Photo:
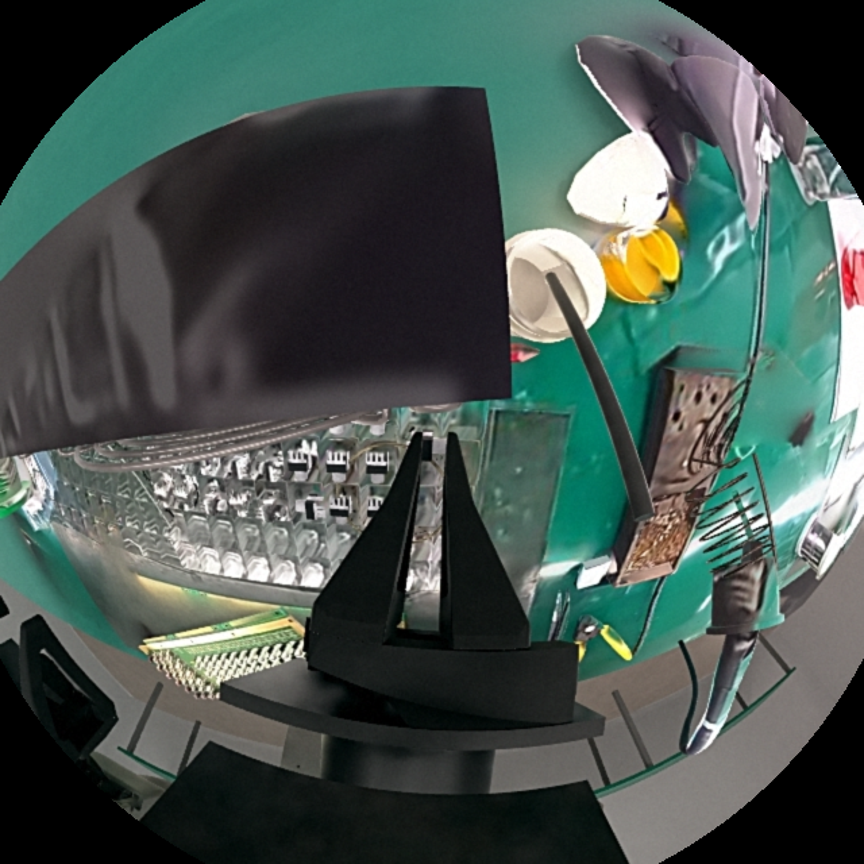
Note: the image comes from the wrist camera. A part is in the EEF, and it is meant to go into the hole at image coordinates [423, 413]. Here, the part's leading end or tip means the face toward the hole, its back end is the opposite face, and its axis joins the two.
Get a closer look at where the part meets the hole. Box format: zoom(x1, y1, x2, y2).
zoom(340, 370, 480, 510)
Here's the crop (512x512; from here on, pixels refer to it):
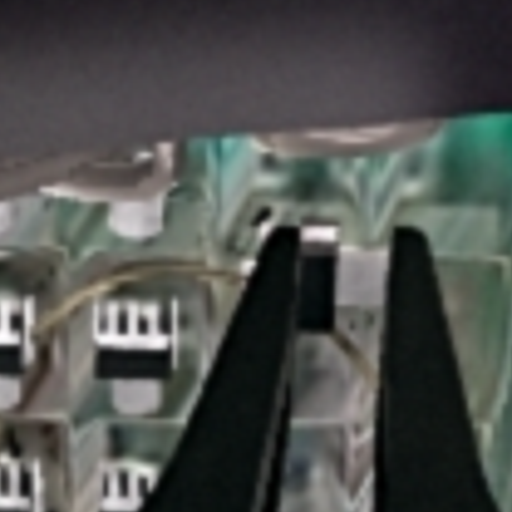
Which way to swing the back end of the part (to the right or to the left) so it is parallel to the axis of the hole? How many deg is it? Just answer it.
Right, 6°
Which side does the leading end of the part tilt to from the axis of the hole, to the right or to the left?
Right
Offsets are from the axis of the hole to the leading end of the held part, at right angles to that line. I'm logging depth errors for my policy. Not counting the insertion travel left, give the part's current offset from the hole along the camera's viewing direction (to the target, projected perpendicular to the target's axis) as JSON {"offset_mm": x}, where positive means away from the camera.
{"offset_mm": 8.6}
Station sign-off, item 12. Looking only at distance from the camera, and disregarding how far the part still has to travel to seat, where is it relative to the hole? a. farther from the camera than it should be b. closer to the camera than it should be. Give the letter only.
a
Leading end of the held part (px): (318, 256)
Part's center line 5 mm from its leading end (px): (316, 275)
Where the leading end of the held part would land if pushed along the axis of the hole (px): (313, 222)
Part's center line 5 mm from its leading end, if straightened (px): (320, 272)
